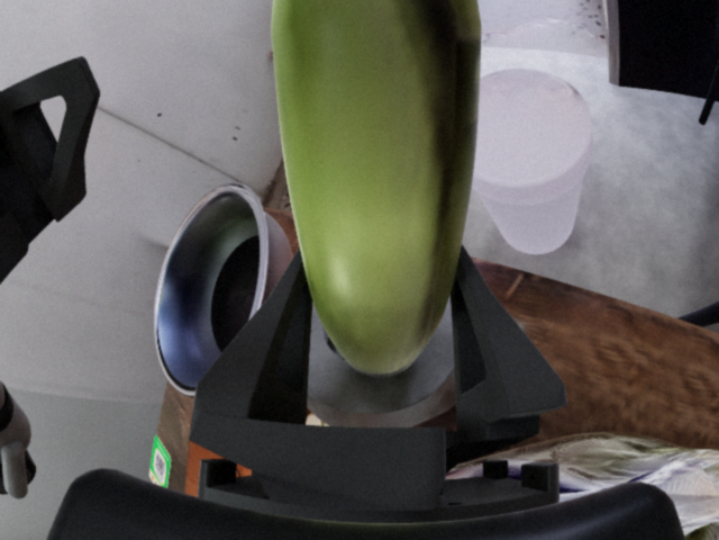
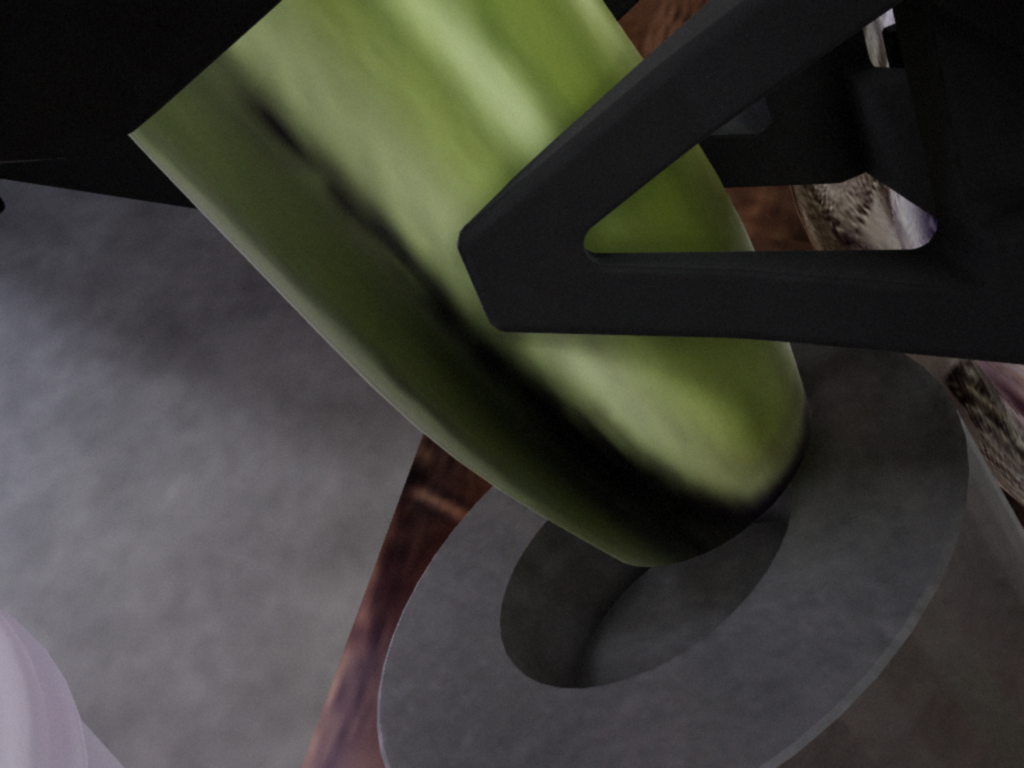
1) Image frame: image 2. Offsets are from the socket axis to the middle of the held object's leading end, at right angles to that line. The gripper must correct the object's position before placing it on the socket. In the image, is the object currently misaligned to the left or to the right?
To the right
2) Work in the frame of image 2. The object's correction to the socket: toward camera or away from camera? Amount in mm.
Toward camera, 3.9 mm.
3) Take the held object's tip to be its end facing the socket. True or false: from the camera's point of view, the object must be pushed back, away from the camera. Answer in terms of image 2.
False
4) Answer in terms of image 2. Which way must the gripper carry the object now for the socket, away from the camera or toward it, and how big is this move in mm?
Toward the camera, 3.9 mm.
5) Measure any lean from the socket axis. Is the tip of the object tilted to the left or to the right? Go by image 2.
The tip is tilted to the right.
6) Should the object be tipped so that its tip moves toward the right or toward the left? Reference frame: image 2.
Its tip should move toward the left.
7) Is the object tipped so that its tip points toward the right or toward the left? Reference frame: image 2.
Its tip points toward the right.
